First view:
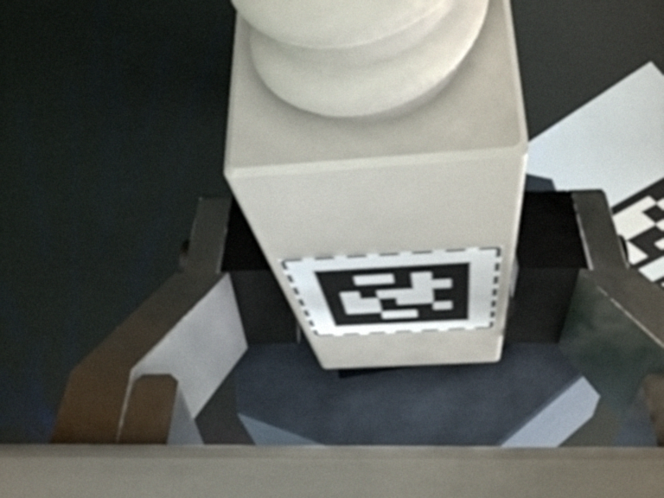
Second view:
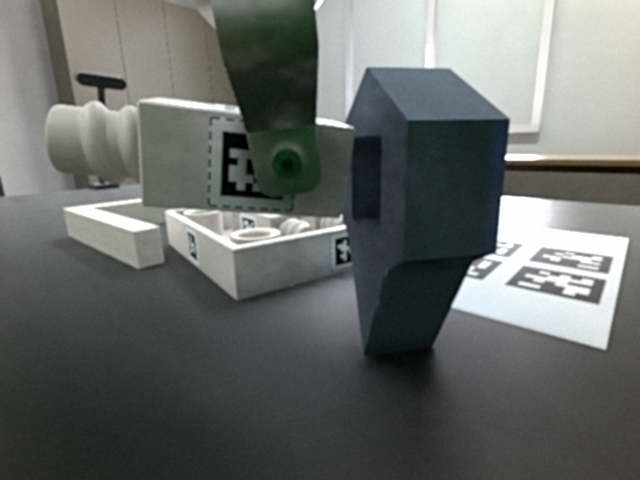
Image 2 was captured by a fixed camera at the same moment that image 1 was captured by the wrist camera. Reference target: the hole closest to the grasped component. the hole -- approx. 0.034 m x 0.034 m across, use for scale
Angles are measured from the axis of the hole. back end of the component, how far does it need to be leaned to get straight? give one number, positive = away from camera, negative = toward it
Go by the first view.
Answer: +7°
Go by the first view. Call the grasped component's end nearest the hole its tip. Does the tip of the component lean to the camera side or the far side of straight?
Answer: It leans to the far side, by 7°.
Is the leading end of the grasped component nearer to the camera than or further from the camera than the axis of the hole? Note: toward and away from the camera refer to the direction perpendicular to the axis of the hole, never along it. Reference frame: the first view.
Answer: nearer
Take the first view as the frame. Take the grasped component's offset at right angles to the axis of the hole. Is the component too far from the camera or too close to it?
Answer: Too close to the camera, by 6 mm.
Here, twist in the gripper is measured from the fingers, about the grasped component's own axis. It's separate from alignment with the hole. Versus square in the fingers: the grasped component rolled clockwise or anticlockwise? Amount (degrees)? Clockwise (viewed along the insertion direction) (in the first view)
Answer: anticlockwise, 1 degree
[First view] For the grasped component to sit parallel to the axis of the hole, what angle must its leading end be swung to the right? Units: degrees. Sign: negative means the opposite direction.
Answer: -1
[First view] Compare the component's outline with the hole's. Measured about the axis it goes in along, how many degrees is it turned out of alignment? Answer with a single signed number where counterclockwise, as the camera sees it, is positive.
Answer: -8 degrees
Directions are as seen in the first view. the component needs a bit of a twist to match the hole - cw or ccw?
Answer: ccw
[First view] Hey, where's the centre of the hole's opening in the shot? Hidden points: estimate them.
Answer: (405, 286)
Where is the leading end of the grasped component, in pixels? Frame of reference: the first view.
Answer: (406, 285)
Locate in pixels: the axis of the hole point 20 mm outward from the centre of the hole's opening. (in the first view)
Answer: (398, 225)
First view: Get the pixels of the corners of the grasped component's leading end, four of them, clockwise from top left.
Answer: (323, 217), (484, 206), (499, 362), (321, 369)
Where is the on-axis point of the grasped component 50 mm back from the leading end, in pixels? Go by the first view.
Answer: (380, 115)
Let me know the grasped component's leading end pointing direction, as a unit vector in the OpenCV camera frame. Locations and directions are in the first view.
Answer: [0.15, 0.45, 0.88]
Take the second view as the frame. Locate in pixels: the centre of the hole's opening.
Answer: (364, 182)
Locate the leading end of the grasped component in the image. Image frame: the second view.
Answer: (336, 166)
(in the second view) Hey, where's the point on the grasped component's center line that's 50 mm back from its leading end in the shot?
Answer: (191, 152)
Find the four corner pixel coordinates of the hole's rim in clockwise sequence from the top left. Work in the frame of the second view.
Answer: (351, 136), (382, 133), (380, 237), (351, 219)
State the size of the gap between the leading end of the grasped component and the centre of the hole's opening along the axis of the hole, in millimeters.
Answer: 11 mm
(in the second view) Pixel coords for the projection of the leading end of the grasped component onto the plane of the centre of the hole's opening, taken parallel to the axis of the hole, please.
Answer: (365, 165)
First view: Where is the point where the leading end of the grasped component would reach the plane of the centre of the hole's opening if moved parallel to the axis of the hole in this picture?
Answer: (409, 314)
